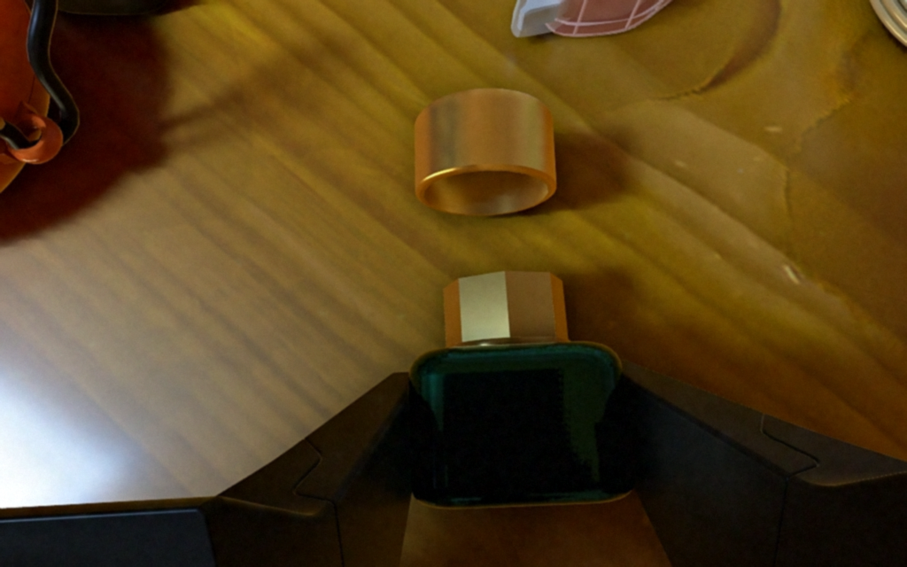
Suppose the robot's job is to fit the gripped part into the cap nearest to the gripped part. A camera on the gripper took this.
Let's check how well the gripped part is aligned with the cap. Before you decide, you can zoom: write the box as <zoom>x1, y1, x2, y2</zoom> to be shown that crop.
<zoom>270, 80, 720, 530</zoom>
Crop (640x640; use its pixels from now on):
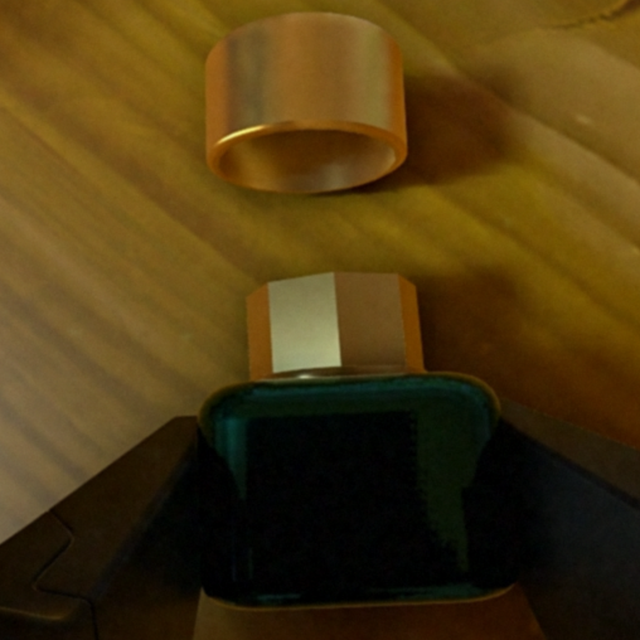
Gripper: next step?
Tilt the gripped part's tail end 3 degrees away from the camera, pivoting on its leading end. Move the gripped part 3.0 mm left and 2.9 mm toward the camera. Then guide it straight in.
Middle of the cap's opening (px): [306, 163]
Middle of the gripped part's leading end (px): [330, 289]
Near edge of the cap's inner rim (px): [303, 128]
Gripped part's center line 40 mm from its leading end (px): [348, 569]
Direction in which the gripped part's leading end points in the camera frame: [-0.04, -0.97, 0.24]
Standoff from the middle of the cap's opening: 19.1 mm
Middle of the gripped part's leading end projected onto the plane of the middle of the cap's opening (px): [325, 169]
